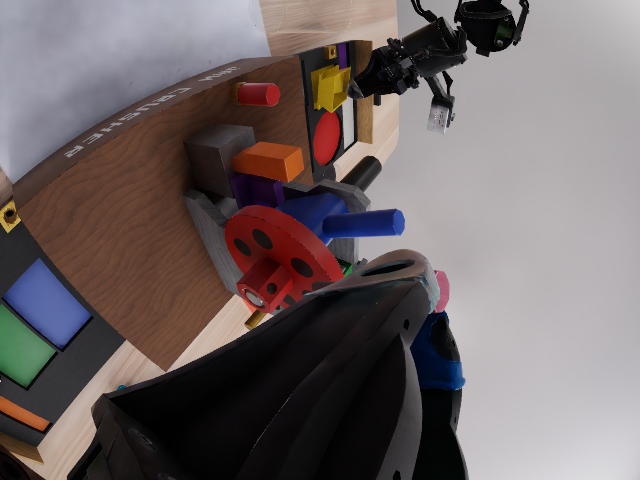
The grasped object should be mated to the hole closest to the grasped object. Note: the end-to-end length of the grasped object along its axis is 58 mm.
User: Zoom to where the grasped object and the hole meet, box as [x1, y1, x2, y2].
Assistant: [230, 240, 330, 340]
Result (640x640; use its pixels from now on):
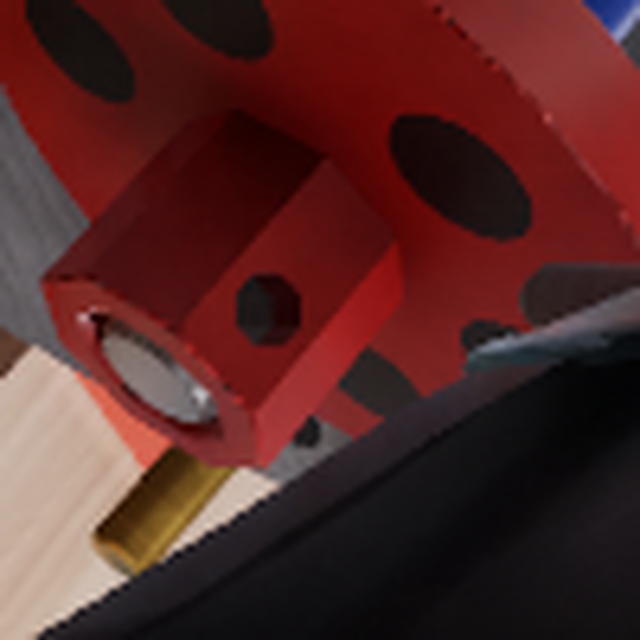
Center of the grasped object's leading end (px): x=536, y=298
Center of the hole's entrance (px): x=268, y=310
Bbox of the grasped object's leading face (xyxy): [509, 264, 562, 333]
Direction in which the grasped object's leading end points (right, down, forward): [-0.63, 0.09, 0.77]
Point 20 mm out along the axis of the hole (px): x=414, y=296
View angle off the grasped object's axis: 38 degrees
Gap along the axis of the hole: 29.3 mm
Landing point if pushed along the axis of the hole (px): x=304, y=318
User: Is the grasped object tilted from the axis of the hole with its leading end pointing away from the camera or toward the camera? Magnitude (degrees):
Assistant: Unclear from this view: probably between 20 degrees toward and 8 degrees away. A closer look or another angle would help.
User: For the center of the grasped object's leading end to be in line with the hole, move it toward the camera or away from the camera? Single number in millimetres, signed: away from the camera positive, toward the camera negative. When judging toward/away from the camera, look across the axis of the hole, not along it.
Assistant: -3.2
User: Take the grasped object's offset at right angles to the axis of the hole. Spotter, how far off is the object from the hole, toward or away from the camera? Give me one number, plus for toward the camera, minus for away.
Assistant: -3.2 mm
